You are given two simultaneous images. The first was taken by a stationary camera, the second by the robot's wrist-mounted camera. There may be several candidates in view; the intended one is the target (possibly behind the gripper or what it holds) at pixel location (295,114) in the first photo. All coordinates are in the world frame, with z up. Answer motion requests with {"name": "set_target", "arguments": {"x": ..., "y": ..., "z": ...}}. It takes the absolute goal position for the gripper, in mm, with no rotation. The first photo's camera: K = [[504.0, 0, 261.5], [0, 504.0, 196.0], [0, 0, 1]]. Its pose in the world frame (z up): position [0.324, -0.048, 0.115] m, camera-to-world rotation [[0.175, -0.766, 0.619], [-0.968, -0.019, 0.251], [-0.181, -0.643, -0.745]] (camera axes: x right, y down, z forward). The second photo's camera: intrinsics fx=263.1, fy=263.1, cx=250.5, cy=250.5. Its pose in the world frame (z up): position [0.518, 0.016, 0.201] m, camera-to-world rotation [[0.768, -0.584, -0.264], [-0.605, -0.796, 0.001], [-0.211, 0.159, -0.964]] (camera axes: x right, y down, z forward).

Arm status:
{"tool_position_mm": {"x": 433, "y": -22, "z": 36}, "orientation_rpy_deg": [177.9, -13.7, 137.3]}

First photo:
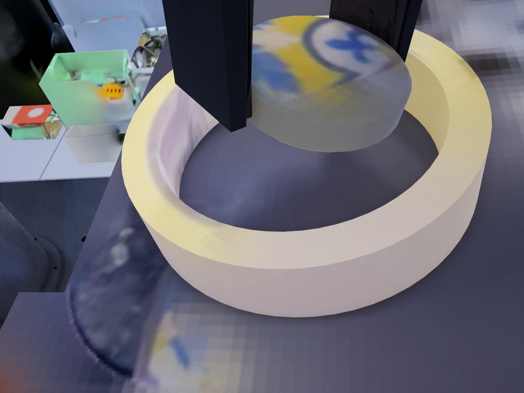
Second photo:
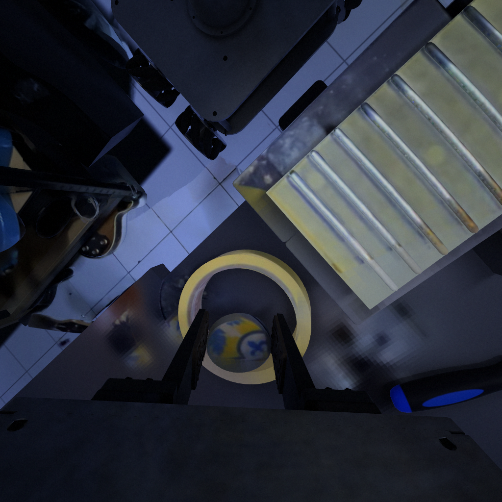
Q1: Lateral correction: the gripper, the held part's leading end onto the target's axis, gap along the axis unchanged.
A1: {"name": "set_target", "arguments": {"x": 437, "y": -15, "z": 36}}
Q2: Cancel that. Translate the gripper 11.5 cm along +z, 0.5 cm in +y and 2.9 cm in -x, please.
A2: {"name": "set_target", "arguments": {"x": 404, "y": -17, "z": 151}}
